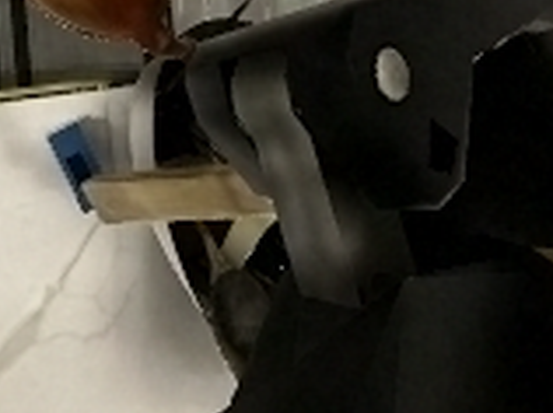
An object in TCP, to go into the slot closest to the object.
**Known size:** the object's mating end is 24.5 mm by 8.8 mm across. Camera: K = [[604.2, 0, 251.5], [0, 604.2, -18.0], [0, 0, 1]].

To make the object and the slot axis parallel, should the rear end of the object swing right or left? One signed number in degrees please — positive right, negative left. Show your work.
Leading end at (96, 199)
50 mm back along its center line: (146, 195)
If it were straight, that would be at (107, 218)
The difference has a component of 39.4 px right
At about 2.25 px/mm, that's 39.4 / 2.25 = 17.5 mm
Its rear end leans asin(17.5 / 50) = 20° that way, so its leading end points left
Answer: -20
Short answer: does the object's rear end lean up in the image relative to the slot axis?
yes
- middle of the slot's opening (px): (81, 172)
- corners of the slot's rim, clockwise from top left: (65, 159), (80, 150), (98, 186), (82, 195)
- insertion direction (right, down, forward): [-0.33, 0.17, 0.93]
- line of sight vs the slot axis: 8°
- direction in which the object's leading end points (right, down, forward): [-0.64, 0.29, 0.71]
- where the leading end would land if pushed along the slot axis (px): (81, 173)
